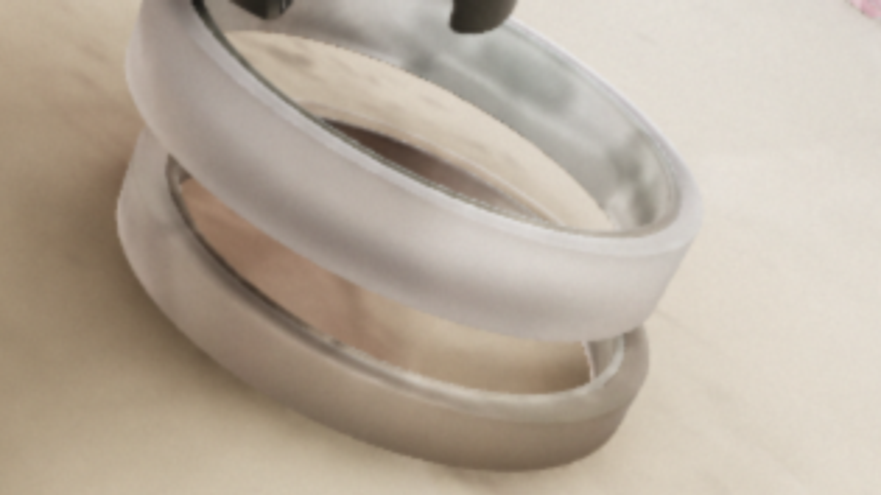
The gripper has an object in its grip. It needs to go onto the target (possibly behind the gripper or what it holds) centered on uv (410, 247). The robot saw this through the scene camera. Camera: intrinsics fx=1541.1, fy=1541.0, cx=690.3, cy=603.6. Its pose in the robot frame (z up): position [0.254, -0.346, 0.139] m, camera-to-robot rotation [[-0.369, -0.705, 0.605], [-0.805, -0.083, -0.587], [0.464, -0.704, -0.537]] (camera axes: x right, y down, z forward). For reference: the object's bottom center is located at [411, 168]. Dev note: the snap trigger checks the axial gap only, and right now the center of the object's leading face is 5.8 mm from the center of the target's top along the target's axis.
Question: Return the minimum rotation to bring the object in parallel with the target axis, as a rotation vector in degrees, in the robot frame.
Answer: [-1, 0, 0]
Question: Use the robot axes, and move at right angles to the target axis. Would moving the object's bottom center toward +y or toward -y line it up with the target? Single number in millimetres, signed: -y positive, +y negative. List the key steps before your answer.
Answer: Move to the right ≈ 4.8 mm, along [-0.44, -0.90, 0.00]
Move away from the viewer ≈ -14.9 mm, along [0.90, -0.44, 0.00]
y: 4.8 × -0.9 + -14.9 × -0.44 = 2.2 mm
So: -2.2
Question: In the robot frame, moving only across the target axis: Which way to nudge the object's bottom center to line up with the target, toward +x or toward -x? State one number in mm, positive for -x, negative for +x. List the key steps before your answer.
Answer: Move to the right ≈ 4.8 mm, along [-0.44, -0.90, 0.00]
Move away from the viewer ≈ -14.9 mm, along [0.90, -0.44, 0.00]
x: 4.8 × -0.44 + -14.9 × 0.9 = -15.5 mm
So: 15.5
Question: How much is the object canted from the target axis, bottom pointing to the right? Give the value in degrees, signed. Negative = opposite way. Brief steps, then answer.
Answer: Bottom at [411, 168]
10 mm back along its center line: [434, 115]
If it were straight, that would be at [434, 115]
The difference has a component of 0.4 px to the right
At about 6.4 px/mm, that's 0.4 / 6.4 = 0.1 mm
Its top leans asin(0.1 / 10) = 1° that way, so its bottom points to the left
So: -1
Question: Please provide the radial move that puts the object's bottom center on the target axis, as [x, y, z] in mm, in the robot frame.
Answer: [-15.5, 2.3, 0.0]
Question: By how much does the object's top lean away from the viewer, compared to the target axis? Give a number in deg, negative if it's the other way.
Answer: 1
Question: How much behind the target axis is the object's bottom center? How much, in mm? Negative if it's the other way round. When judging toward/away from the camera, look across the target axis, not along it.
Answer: 14.9
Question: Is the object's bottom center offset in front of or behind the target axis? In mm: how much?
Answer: behind, 14.9 mm
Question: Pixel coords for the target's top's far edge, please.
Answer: [450, 149]
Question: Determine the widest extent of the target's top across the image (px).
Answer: 565 px
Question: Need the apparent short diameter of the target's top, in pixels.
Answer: 243 px
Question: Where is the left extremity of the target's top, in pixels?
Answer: [146, 120]
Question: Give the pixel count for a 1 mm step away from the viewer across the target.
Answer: 2.8
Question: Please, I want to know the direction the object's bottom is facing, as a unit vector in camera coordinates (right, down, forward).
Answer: [-0.47, 0.71, 0.53]
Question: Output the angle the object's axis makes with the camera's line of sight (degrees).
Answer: 67 degrees
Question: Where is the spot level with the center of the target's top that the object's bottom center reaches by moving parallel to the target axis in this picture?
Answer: [398, 197]
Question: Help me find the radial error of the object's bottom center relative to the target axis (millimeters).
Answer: 15.6 mm
